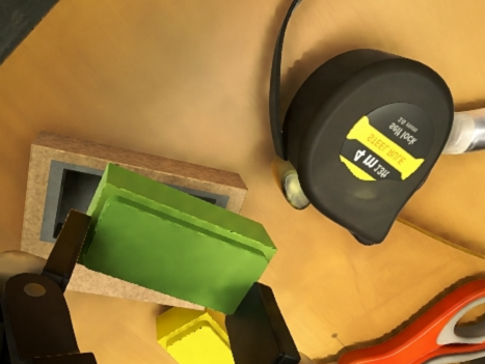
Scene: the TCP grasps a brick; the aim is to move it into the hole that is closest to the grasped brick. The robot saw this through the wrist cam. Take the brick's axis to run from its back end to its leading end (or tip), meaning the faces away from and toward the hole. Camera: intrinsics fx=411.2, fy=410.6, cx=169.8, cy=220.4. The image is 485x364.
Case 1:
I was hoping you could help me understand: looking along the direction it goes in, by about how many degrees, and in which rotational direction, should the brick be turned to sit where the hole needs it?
11° counterclockwise

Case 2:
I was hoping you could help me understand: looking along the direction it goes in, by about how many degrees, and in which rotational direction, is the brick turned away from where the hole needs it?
11° clockwise

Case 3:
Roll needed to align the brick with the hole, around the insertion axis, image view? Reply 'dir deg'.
ccw 11

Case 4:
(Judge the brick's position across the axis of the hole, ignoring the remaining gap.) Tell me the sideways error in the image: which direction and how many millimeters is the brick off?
Right, 15 mm

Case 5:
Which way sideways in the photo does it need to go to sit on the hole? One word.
left

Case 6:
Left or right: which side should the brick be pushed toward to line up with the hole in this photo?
left

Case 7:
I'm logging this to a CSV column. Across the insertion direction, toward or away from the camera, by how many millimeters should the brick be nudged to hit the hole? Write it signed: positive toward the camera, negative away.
-6
